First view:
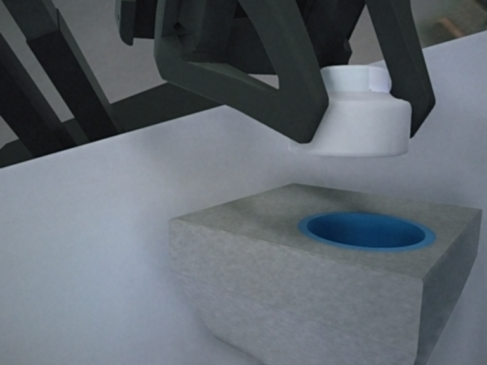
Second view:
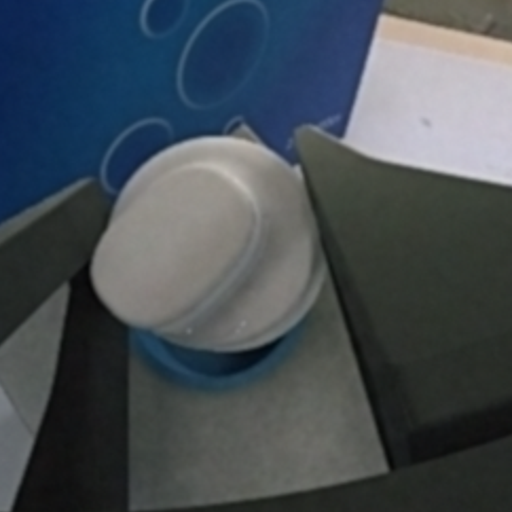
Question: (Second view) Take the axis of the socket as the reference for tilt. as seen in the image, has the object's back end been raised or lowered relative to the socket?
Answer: it's been lowered.
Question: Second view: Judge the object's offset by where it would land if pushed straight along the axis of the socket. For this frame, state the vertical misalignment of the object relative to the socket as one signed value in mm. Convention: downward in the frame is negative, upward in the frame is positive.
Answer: +3.4 mm
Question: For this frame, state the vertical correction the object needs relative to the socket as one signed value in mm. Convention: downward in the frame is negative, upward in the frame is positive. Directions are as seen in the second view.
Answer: -3.4 mm
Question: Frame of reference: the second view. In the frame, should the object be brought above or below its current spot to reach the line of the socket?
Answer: Below
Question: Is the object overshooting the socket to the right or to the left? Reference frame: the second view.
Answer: right
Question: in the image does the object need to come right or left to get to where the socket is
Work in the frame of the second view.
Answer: left
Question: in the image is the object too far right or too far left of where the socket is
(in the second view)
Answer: too far right
